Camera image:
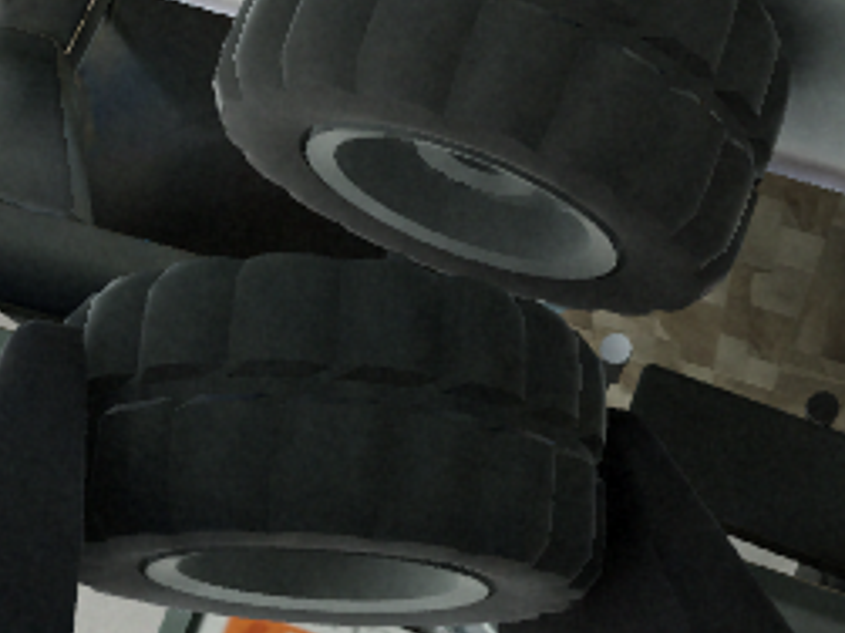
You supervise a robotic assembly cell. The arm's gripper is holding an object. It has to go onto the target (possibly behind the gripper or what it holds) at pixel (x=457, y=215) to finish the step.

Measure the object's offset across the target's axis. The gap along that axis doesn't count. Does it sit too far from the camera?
Yes.
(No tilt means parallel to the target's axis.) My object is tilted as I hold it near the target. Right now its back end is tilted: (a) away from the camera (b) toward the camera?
b
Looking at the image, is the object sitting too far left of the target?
Yes
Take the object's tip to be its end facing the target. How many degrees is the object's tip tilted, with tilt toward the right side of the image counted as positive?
-17°
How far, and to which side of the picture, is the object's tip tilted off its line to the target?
17° to the left
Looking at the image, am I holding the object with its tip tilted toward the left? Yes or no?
Yes
